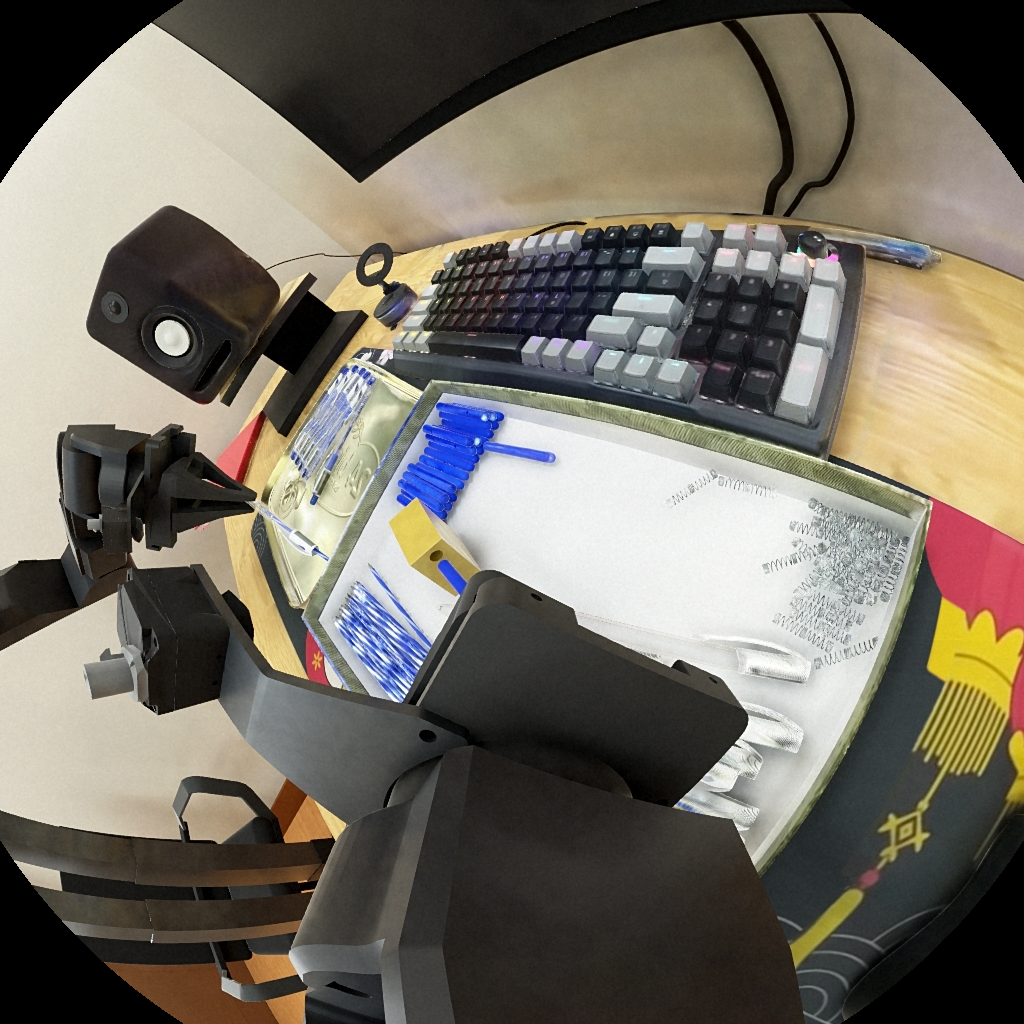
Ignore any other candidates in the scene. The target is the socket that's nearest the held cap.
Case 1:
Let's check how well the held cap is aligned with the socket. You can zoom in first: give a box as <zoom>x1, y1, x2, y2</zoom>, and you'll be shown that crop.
<zoom>390, 530, 490, 630</zoom>
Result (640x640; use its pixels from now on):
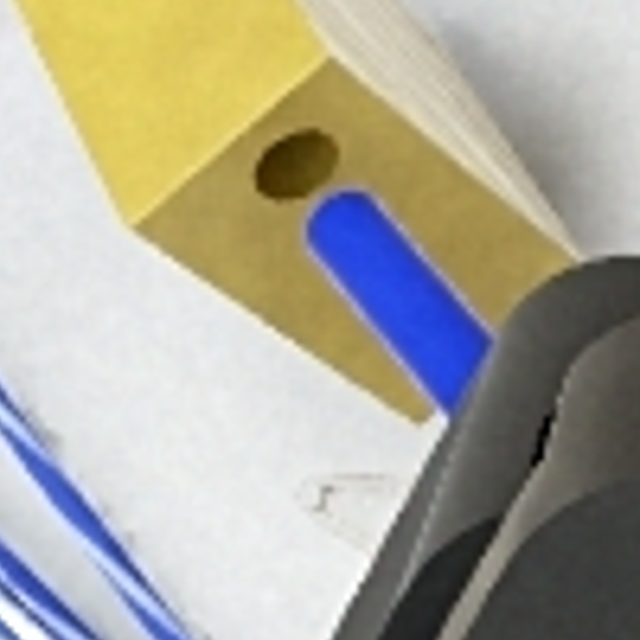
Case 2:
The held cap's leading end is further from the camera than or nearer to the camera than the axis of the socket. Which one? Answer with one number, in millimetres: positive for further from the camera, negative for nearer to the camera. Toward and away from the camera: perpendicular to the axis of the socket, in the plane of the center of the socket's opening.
1.4
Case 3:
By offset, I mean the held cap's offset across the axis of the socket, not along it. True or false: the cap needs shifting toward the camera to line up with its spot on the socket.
True
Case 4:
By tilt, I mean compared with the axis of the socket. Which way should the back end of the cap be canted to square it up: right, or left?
It should be canted left.
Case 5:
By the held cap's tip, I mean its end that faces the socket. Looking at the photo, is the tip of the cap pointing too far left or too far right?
It's pointing too far left.
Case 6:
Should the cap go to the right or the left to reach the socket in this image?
The left
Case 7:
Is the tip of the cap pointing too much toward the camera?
No
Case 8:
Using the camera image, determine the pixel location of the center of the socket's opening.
(296, 166)
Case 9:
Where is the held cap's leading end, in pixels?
(340, 222)
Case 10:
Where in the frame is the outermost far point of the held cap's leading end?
(356, 248)
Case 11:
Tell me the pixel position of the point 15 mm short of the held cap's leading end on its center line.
(432, 332)
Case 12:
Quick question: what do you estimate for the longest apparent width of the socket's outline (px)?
92 px
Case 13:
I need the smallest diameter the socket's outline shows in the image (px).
62 px
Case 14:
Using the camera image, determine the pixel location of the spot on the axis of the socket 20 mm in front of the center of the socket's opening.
(397, 338)
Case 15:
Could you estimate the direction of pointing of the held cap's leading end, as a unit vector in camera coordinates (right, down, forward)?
[-0.57, -0.45, 0.69]
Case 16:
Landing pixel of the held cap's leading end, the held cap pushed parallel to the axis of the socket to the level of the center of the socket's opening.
(311, 171)
